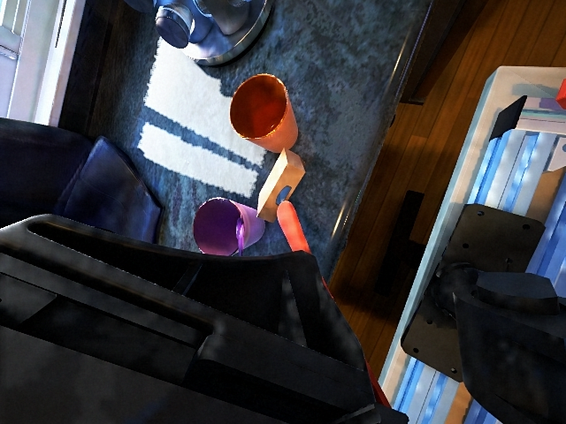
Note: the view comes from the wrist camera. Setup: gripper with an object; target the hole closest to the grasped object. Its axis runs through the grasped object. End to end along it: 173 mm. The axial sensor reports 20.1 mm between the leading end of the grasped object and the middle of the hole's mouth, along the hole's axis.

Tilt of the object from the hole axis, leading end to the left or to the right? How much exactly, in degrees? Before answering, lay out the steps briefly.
Leading end at [281, 205]
50 mm back along its center line: [296, 238]
If it were straight, that would be at [284, 238]
The difference has a component of 11.8 px to the right
At about 1.25 px/mm, that's 11.8 / 1.25 = 9.4 mm
Its tail end leans asin(9.4 / 50) = 11° that way, so its leading end points to the left
Answer: 11 degrees left
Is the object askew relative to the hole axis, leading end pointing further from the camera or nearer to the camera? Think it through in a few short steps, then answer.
Leading end at [281, 205]
50 mm back along its center line: [296, 238]
If it were straight, that would be at [284, 238]
The difference has a component of 2.0 px further from the camera
At about 0.94 px/mm, that's 2.0 / 0.94 = 2.1 mm
Its tail end leans asin(2.1 / 50) = 2° that way, so its leading end points nearer to the camera
Answer: Nearer
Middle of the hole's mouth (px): [282, 195]
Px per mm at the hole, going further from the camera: 0.8
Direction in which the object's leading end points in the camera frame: [-0.24, -0.56, 0.79]
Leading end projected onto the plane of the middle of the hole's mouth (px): [280, 196]
